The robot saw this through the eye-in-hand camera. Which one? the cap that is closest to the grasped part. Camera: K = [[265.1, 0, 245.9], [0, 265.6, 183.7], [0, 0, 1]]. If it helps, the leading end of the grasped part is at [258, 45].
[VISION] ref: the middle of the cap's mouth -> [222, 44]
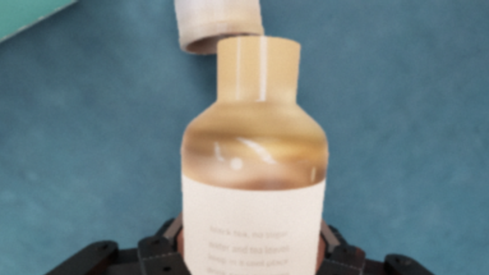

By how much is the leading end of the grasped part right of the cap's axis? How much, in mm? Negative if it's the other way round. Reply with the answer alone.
16.1
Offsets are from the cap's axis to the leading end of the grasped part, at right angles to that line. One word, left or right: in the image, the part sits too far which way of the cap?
right
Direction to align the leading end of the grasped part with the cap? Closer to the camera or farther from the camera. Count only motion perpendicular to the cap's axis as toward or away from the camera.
farther
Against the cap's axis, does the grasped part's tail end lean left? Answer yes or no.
yes
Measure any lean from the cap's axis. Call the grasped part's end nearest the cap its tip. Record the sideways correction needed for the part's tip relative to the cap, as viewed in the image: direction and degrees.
Left, 9°
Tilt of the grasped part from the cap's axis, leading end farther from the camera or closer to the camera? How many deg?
closer, 1 degree
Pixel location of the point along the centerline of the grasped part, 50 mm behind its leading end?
[253, 163]
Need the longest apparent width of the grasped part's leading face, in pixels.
82 px
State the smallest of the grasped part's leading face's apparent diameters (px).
17 px
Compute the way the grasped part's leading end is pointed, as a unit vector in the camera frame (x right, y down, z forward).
[0.04, -0.95, -0.30]
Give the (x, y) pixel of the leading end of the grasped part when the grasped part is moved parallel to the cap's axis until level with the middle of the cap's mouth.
[256, 26]
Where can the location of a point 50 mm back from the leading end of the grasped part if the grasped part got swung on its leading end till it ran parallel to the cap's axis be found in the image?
[270, 163]
